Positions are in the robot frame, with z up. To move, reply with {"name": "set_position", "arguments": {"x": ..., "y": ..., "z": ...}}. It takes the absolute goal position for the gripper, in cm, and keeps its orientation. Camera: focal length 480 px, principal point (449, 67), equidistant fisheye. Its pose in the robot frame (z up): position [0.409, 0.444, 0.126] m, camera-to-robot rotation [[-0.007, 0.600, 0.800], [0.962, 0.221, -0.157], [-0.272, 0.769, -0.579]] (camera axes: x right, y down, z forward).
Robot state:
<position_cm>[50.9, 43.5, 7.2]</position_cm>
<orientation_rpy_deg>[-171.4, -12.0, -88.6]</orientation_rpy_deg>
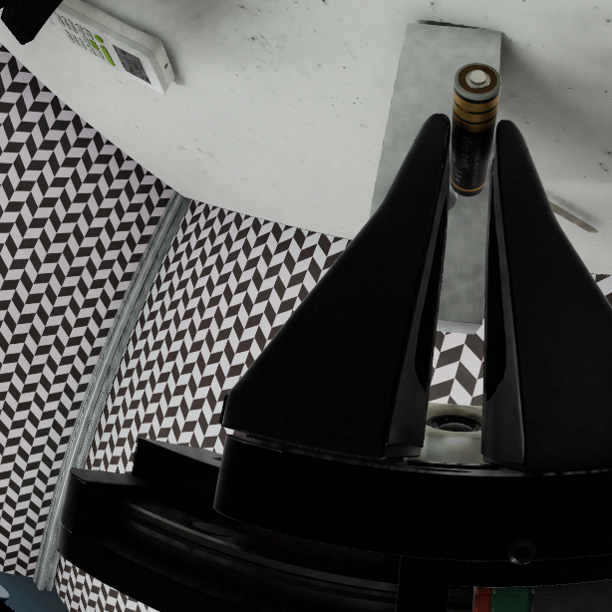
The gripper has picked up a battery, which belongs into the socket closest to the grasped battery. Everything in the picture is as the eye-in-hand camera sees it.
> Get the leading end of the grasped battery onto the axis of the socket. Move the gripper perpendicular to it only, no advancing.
{"name": "set_position", "arguments": {"x": 50.9, "y": 42.6, "z": 7.1}}

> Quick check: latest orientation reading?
[-171.4, -12.0, -88.6]

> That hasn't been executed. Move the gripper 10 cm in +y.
{"name": "set_position", "arguments": {"x": 50.9, "y": 53.5, "z": 7.2}}
